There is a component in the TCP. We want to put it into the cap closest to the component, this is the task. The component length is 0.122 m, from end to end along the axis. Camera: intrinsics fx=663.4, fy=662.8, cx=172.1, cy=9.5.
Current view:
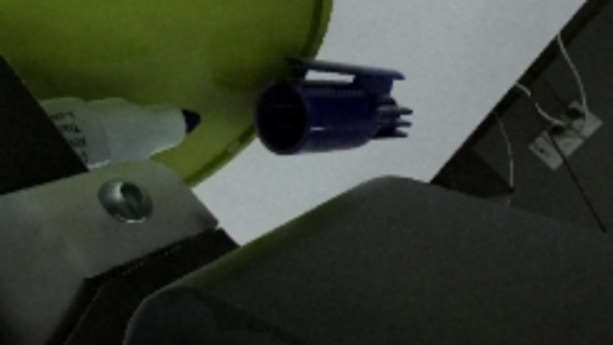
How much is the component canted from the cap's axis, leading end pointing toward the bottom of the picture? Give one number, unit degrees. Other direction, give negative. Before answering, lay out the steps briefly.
Leading end at (198, 118)
20 mm back along its center line: (116, 137)
If it were straight, that would be at (106, 120)
The difference has a component of 17.2 px toward the bottom of the picture
At about 6.39 px/mm, that's 17.2 / 6.39 = 2.7 mm
Its back end leans asin(2.7 / 20) = 8° that way, so its leading end points toward the top of the picture
Answer: -8
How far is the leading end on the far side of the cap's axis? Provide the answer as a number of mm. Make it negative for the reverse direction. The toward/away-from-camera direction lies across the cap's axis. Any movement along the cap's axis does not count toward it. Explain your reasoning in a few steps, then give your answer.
Leading end at (198, 118), cap at (280, 116)
Gap along the axis ≈ 23.0 mm
Pushed straight in, it lands at (281, 116)
Its miss has a component of 1.3 px nearer to the camera
Scale that way ≈ 3.82 px/mm
Offset = 1.3 / 3.82 = 0.3 mm
Answer: -0.3
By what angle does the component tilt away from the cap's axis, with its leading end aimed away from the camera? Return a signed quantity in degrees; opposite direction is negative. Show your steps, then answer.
If it were straight, the component would be seen about 47° from end-on
It's seen about 41° from end-on
Its back end leans 47 - 41 = 6° nearer to the camera, so its leading end points further from the camera
Answer: 6
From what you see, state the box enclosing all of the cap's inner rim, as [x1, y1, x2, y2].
[256, 83, 306, 149]
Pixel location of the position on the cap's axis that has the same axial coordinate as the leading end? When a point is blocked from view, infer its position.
(197, 118)
